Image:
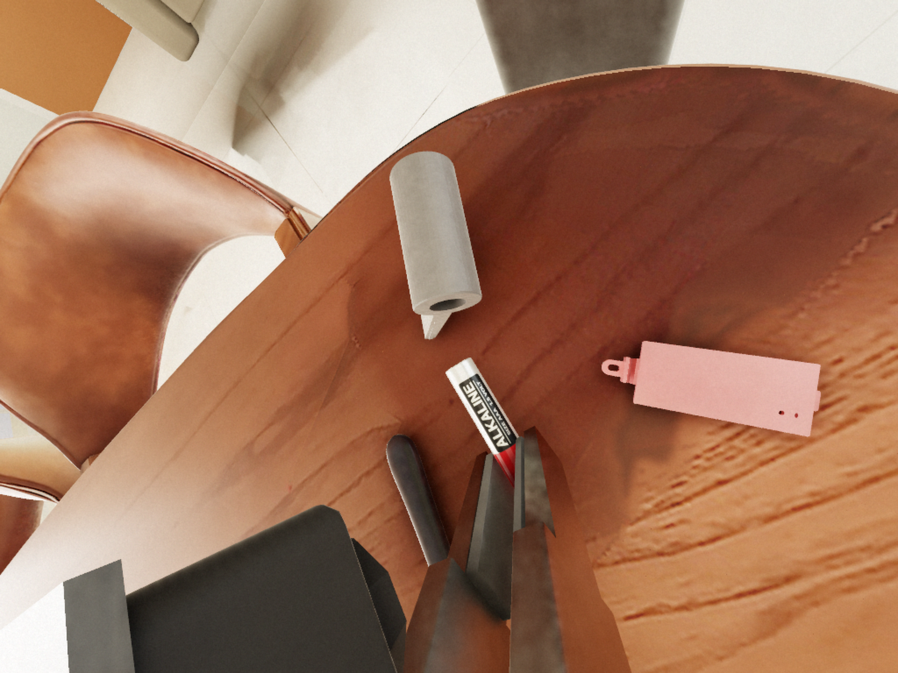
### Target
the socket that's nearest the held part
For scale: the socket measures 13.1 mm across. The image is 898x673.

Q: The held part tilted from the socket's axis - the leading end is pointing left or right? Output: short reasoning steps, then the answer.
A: Leading end at (457, 364)
30 mm back along its center line: (504, 442)
If it were straight, that would be at (475, 453)
The difference has a component of 30.9 px right
At about 3.04 px/mm, that's 30.9 / 3.04 = 10.2 mm
Its rear end leans asin(10.2 / 30) = 20° that way, so its leading end points left
Answer: Left
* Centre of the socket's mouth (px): (447, 305)
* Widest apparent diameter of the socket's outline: 38 px
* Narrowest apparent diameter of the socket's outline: 10 px
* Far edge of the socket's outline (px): (448, 309)
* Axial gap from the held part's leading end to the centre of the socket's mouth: 20.5 mm
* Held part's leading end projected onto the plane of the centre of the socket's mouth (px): (446, 307)
